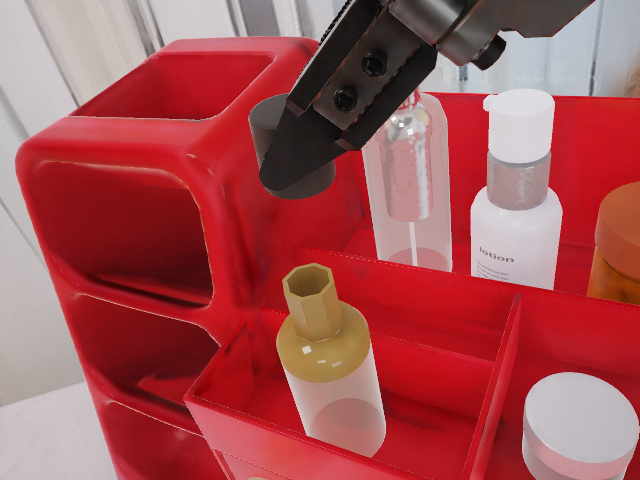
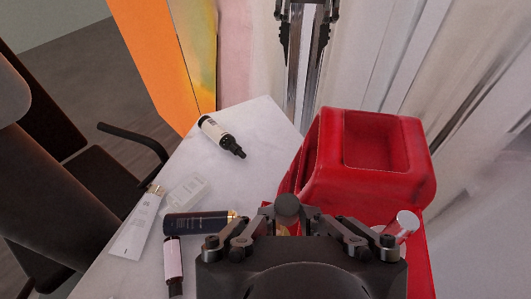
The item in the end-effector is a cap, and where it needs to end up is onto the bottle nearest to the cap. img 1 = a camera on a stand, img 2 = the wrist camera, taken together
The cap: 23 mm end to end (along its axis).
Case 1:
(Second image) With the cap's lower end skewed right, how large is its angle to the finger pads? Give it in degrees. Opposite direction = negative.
0
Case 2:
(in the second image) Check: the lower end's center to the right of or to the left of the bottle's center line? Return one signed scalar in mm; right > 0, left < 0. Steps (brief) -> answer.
Lower end at (286, 214), bottle at (275, 228)
Gap along the axis ≈ 32.5 mm
Pushed straight on, it lands at (285, 229)
Its miss has a component of 10.1 px right
Scale that way ≈ 1.01 px/mm
Offset = 10.1 / 1.01 = 10.0 mm
Answer: 10.0
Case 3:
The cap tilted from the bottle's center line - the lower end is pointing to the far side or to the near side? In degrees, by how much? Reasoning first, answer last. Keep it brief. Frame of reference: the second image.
If it were straight, the cap would be seen about 25° from end-on
It's seen about 22° from end-on
Its rear end leans 25 - 22 = 3° to the near side, so its lower end points to the far side
Answer: far side, 3°
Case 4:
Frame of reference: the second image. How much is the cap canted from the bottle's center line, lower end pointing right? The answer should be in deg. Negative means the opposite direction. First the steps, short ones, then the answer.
Lower end at (286, 214)
20 mm back along its center line: (287, 205)
If it were straight, that would be at (287, 204)
The difference has a component of 0.2 px left
At about 1.21 px/mm, that's 0.2 / 1.21 = 0.2 mm
Its rear end leans asin(0.2 / 20) = 1° that way, so its lower end points right
Answer: 1
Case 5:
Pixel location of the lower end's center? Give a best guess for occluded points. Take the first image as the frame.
(299, 179)
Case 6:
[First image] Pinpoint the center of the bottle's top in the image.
(308, 281)
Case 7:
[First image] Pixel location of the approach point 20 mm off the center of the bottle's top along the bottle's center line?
(295, 232)
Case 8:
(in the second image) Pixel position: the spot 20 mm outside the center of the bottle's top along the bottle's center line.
(275, 219)
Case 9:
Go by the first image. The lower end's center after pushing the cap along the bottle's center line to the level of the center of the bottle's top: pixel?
(319, 260)
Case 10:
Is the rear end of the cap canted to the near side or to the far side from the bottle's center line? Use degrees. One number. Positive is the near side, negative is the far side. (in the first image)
2
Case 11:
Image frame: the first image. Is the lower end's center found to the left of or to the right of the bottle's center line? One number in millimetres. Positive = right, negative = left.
5.1
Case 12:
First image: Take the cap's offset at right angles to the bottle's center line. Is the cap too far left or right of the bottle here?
right
